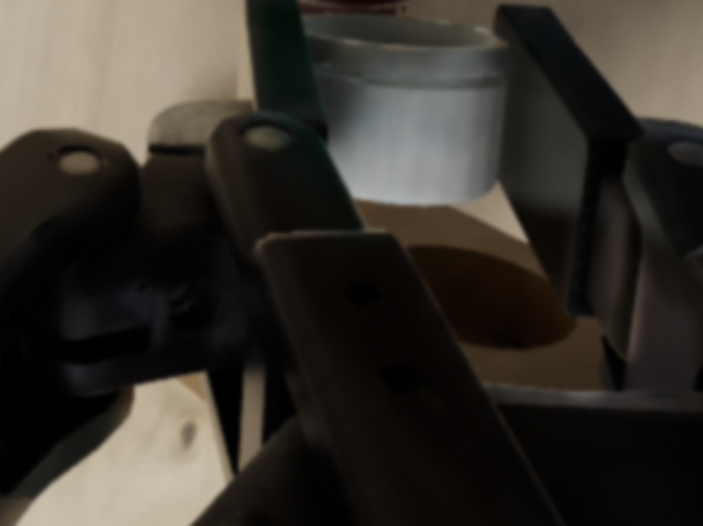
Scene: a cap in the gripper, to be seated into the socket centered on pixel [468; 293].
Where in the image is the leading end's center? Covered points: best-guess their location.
[387, 178]

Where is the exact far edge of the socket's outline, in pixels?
[470, 249]

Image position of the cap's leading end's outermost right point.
[497, 192]

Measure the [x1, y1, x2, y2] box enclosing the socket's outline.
[364, 245, 577, 349]

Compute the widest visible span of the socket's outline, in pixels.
219 px

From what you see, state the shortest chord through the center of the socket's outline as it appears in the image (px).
92 px

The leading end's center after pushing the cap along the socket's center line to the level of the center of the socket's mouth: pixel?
[370, 340]

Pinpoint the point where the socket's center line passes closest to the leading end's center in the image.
[485, 144]

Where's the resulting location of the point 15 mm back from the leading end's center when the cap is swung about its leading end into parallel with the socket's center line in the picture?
[398, 68]

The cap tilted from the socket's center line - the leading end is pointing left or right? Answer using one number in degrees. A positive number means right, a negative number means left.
3.6

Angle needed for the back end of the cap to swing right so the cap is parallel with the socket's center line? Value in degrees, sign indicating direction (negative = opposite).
3.6

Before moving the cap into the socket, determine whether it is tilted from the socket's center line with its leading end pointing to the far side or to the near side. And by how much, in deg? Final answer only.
Near side, 6.6°

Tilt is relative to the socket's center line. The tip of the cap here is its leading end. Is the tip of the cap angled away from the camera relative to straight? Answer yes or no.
no

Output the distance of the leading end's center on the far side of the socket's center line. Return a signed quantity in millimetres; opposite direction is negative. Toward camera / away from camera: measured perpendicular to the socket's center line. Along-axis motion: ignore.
-20
